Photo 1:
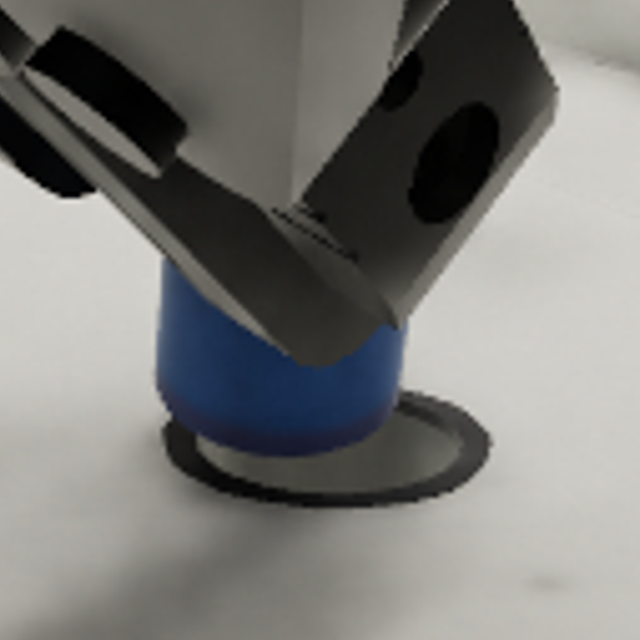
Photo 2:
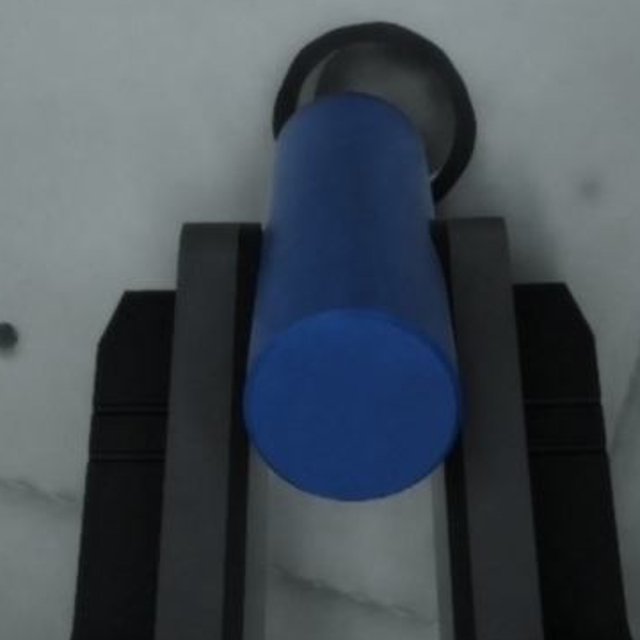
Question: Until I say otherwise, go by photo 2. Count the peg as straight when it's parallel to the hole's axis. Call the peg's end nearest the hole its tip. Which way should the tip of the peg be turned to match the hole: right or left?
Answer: Right
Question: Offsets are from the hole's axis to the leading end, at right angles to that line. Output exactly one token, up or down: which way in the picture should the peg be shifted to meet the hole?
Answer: up
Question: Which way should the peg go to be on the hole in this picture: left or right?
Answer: right
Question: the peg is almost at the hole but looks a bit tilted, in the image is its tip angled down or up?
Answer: its tip is angled up.
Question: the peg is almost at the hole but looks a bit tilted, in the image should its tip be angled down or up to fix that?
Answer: its tip should be angled down.
